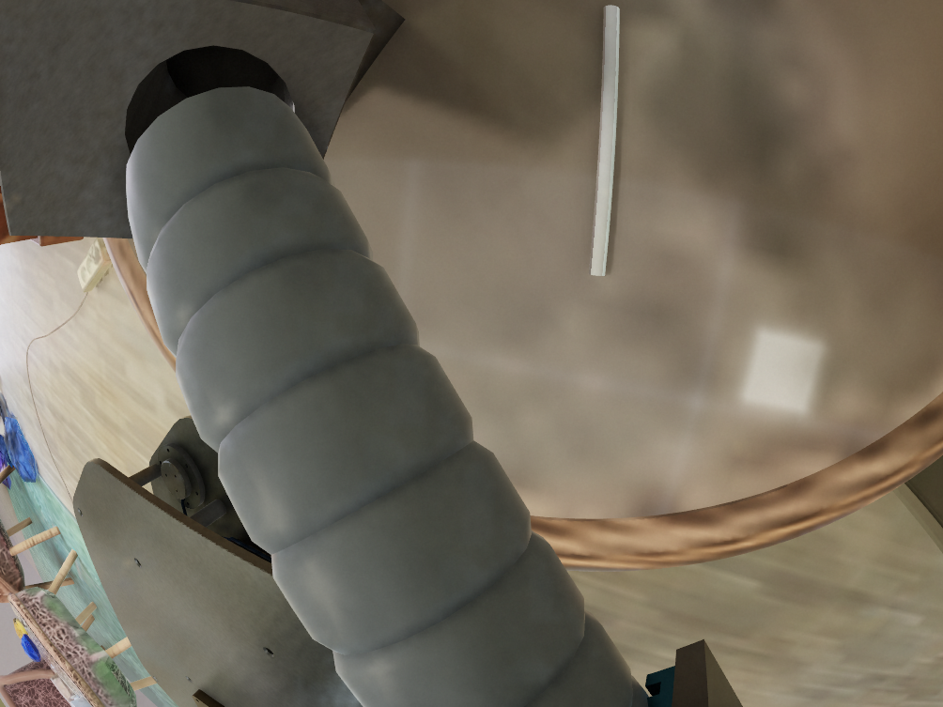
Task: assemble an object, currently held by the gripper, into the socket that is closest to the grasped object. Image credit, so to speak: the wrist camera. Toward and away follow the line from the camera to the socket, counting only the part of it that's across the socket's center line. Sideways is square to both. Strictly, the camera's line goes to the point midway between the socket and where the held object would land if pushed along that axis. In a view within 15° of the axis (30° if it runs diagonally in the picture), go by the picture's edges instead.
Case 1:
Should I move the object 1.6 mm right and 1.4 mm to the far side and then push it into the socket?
Not yet. That move goes the wrong way. Swing the object's back end 20° left and 10° to the near side, pivoting on its leading end. Shift the object 1.6 mm left and 1.4 mm to the far side. Then guide it straight in.
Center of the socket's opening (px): (208, 129)
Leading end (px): (214, 162)
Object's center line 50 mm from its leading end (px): (388, 523)
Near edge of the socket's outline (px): (226, 46)
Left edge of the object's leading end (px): (123, 180)
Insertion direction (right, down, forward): [-0.34, -0.80, 0.49]
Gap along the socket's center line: 11.6 mm
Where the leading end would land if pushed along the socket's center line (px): (220, 122)
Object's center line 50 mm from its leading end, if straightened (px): (225, 568)
